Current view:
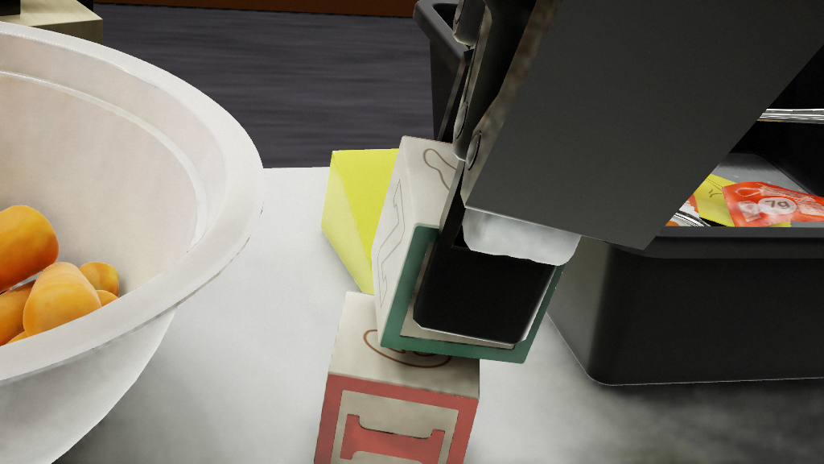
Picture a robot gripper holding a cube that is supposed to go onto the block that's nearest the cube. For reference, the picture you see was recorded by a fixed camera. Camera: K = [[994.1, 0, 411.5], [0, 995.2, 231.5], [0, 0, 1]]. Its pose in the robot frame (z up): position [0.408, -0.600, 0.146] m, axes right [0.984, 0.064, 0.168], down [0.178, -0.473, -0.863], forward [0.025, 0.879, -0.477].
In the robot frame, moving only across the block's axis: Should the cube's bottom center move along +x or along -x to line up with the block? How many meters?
-x, 0.006 m

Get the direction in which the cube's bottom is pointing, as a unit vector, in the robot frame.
[-0.08, 0.11, -0.99]

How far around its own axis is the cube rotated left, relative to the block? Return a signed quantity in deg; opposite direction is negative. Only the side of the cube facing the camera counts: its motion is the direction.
-10

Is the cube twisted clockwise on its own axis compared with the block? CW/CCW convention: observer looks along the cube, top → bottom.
no

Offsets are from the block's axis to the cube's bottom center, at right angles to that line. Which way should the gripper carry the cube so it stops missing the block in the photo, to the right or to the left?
It should carry it to the left.

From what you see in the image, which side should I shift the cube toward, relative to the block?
The left

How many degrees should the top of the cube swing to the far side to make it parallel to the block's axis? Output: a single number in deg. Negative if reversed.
+6

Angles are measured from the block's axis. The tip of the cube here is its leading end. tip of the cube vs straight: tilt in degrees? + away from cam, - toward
+6°

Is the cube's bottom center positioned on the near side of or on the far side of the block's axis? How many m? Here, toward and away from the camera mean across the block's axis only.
far side, 0.006 m

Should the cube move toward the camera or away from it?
toward

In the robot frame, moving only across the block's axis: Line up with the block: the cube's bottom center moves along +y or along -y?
-y

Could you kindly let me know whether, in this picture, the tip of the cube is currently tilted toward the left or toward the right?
The tip is tilted toward the left.

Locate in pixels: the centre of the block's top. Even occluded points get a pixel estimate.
[409, 340]

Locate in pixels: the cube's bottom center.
[443, 305]

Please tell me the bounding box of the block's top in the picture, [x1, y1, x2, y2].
[326, 288, 481, 400]

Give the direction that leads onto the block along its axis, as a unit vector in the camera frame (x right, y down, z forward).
[-0.17, 0.86, 0.48]

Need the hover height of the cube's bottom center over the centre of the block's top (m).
0.006 m

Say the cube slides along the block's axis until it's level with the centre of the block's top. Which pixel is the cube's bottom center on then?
[438, 329]

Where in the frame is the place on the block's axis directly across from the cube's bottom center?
[414, 316]
